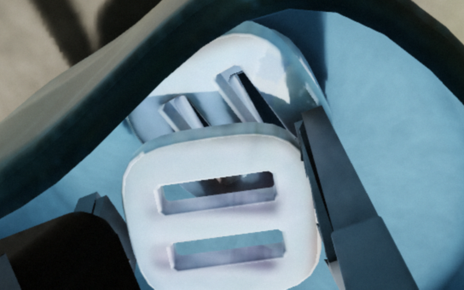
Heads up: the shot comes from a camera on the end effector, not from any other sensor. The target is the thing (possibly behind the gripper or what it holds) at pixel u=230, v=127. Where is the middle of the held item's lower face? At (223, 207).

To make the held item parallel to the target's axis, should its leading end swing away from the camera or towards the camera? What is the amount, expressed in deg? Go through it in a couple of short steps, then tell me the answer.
If it were straight, the held item would be seen about 43° from end-on
It's seen about 29° from end-on
Its back end leans 43 - 29 = 14° towards the camera, so its leading end points away from the camera
=> 14° towards
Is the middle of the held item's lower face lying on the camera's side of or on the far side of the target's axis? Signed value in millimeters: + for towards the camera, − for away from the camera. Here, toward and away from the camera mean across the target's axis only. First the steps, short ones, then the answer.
Leading end at (223, 207), target at (230, 127)
Gap along the axis ≈ 5.8 mm
Pushed straight on, it lands at (225, 190)
Its miss has a component of 62.8 px away from the camera
Scale that way ≈ 3.66 px/mm
Offset = 62.8 / 3.66 = 17.2 mm
=> -17.2
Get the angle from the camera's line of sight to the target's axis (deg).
35
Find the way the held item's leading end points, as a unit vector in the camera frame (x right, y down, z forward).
[0.01, -0.29, 0.96]
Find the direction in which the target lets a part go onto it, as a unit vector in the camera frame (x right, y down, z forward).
[0.04, -0.51, 0.86]
